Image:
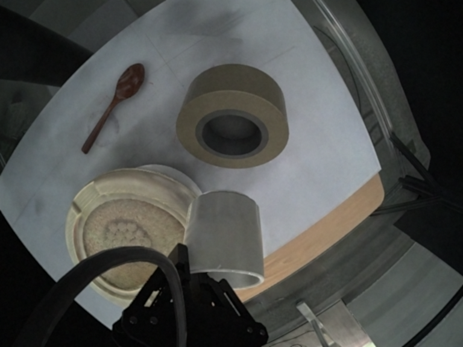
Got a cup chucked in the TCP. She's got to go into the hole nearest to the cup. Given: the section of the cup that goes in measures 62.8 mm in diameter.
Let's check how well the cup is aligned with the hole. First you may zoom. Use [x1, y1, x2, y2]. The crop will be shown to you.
[80, 40, 350, 310]
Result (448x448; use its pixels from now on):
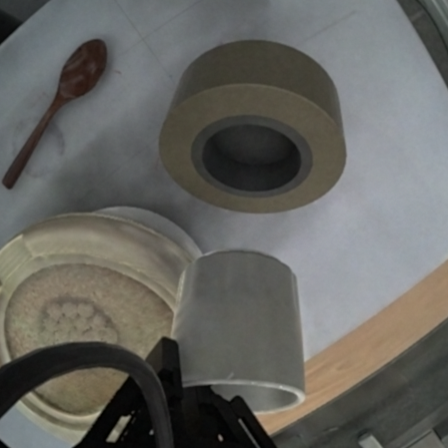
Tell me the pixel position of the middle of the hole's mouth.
(251, 161)
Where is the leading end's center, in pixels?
(239, 278)
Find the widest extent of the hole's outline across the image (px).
100 px
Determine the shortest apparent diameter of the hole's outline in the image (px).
67 px
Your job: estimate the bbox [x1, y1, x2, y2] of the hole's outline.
[201, 124, 301, 191]
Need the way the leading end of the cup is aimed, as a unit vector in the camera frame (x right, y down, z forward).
[0.02, -0.75, 0.66]
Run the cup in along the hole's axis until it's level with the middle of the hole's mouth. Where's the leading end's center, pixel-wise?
(251, 161)
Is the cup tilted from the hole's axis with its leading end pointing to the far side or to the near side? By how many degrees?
far side, 8.9°
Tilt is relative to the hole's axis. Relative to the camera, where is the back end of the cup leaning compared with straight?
Toward the camera
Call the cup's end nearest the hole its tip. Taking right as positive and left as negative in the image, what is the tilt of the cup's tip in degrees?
-2.8°
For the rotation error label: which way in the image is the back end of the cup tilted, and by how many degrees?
Right, 2.8°
